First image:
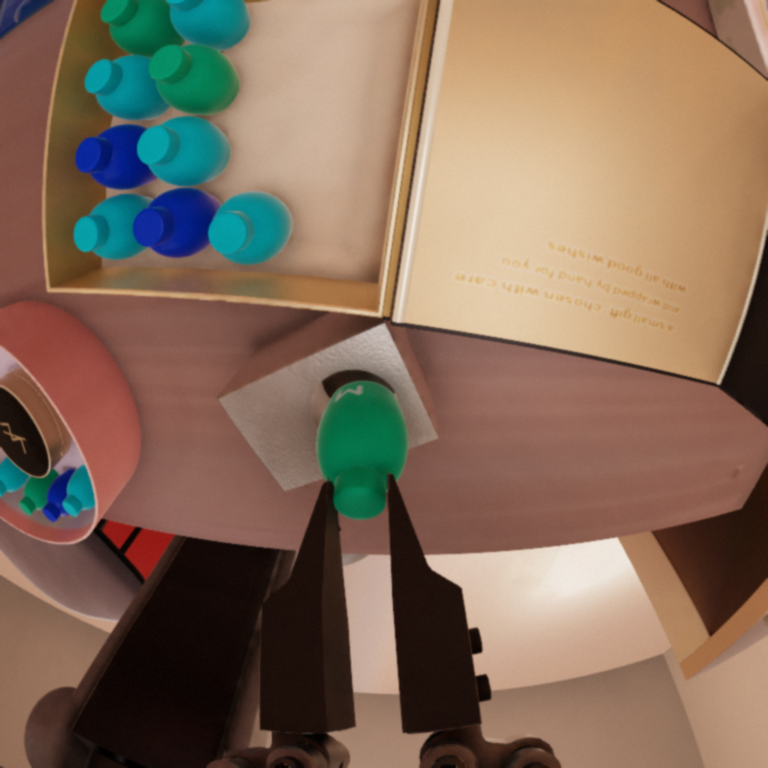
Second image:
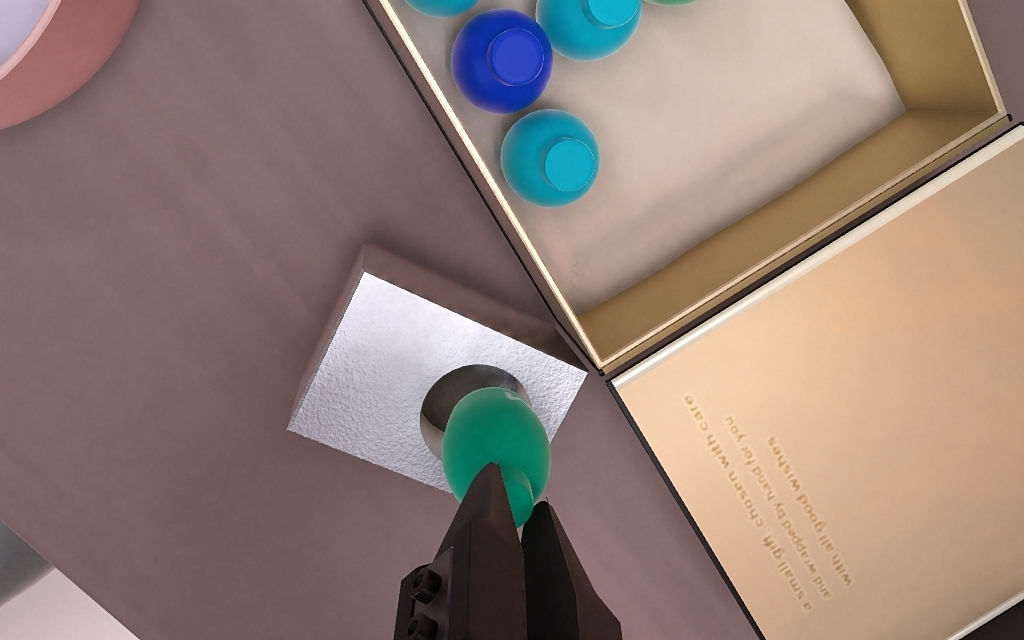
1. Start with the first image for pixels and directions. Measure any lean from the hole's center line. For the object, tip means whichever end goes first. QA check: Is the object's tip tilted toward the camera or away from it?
The tip is tilted 5° toward the camera.
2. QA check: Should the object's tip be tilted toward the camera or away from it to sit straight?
The tip should be tilted 5° away from the camera.
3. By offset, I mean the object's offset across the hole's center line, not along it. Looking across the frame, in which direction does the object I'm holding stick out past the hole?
To the right.
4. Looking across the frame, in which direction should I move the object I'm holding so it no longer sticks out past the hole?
To the left.
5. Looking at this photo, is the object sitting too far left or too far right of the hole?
It's sitting too far right.
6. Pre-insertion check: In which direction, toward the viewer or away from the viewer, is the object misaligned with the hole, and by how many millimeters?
Toward the viewer, 2.6 mm
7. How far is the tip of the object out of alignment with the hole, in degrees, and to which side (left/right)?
2 degrees, left
